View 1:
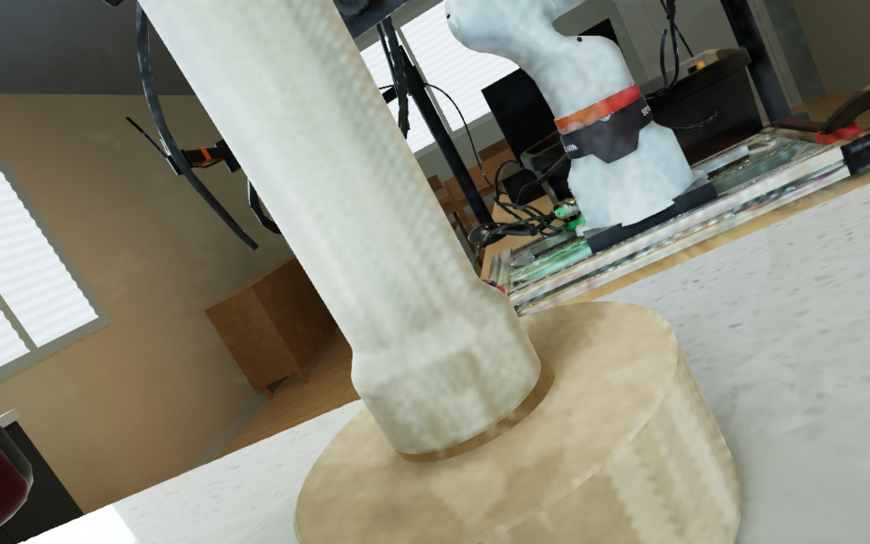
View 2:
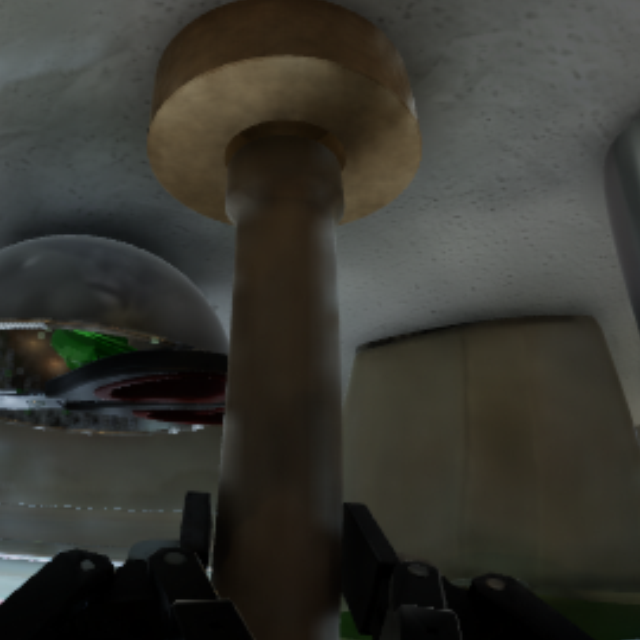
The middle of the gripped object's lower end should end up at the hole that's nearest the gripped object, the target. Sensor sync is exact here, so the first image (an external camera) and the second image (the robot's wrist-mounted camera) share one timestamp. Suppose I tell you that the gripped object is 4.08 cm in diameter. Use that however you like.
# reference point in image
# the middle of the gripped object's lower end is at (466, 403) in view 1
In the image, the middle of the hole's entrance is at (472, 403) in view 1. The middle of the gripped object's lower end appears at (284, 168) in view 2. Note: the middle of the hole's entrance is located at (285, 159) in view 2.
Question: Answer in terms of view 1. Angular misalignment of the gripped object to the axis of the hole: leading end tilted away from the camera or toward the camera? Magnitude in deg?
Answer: toward, 1.1°
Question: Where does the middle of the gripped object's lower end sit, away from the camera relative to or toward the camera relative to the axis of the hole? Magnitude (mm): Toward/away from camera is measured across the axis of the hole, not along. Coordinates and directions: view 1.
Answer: toward, 2.6 mm
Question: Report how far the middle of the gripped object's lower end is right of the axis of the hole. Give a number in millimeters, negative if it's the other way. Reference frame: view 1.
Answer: -1.3
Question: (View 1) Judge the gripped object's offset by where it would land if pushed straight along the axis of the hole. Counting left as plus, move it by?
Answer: -1.3 mm
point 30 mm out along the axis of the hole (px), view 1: (413, 296)
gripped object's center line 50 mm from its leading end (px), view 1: (360, 216)
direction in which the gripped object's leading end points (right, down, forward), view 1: [0.48, 0.86, 0.16]
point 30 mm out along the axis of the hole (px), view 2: (287, 228)
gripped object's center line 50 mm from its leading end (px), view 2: (285, 289)
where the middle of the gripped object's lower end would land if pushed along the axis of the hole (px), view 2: (284, 164)
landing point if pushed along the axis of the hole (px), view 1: (470, 410)
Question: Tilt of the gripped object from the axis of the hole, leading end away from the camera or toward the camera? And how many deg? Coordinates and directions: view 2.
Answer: away, 0.9°
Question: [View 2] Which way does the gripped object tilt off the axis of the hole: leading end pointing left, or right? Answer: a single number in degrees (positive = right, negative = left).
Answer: 0.8
